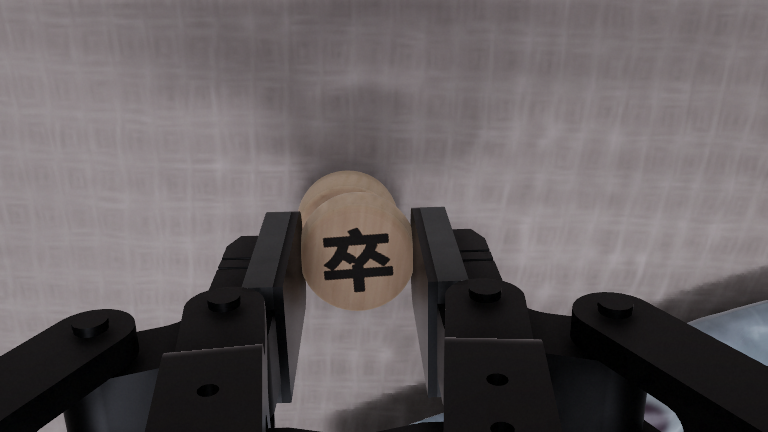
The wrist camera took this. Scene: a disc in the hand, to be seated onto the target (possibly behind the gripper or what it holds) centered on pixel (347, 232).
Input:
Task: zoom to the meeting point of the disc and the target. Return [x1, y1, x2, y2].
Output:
[180, 80, 440, 340]
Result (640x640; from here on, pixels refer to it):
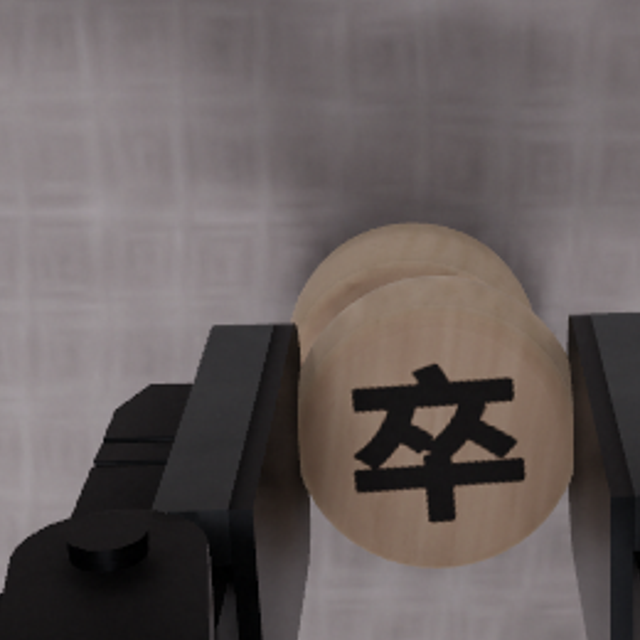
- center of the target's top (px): x=412, y=374
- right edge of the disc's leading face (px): x=571, y=404
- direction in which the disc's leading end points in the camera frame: [-0.03, -0.31, 0.95]
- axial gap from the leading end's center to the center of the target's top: 16.0 mm
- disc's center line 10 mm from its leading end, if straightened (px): x=435, y=460
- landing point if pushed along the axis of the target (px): x=439, y=315

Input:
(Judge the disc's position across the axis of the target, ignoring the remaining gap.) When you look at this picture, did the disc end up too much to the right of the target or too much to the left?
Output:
right

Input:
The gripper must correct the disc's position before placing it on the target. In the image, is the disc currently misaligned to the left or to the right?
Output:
To the right

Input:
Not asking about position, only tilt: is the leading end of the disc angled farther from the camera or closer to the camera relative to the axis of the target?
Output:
farther

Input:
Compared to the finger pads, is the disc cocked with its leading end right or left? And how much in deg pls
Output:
0°

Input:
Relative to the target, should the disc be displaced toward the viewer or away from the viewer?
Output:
Away from the viewer
